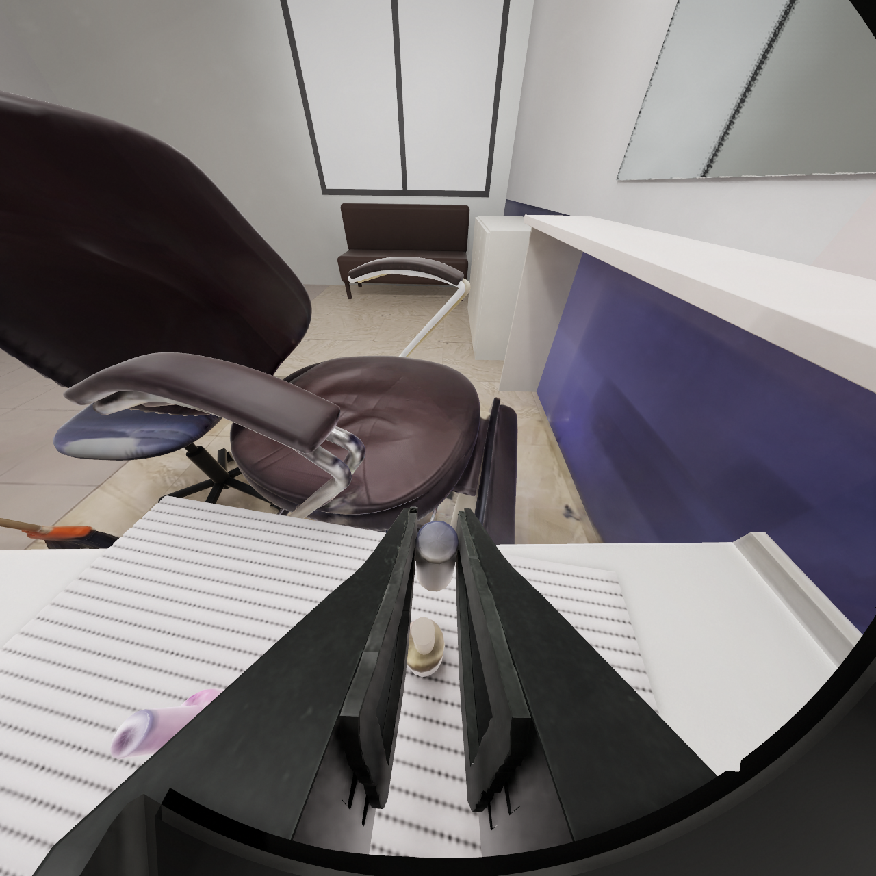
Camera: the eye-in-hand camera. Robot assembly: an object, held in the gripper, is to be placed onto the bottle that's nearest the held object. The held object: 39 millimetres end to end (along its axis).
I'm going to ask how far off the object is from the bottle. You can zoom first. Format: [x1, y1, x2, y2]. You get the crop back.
[320, 460, 520, 660]
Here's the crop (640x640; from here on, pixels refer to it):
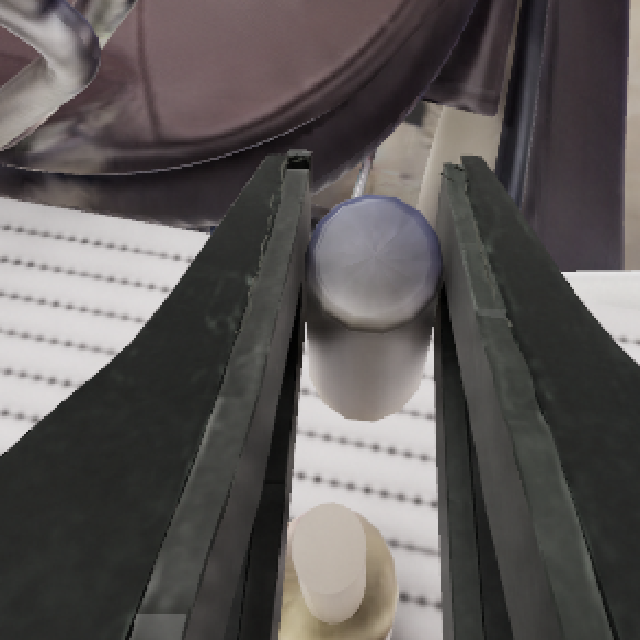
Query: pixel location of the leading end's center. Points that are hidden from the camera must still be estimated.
(366, 358)
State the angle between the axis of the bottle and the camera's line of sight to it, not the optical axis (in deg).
10
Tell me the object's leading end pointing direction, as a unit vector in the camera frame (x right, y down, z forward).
[-0.03, 0.65, 0.76]
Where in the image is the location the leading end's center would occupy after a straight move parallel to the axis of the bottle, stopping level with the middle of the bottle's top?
(366, 450)
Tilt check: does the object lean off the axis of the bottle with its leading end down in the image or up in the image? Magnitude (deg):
5° up
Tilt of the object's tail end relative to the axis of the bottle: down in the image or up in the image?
Down
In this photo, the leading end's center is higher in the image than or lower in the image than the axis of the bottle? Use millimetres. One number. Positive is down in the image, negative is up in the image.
-13
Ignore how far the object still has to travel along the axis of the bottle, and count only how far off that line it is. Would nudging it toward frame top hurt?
Yes
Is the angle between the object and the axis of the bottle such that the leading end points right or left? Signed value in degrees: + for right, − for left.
-1
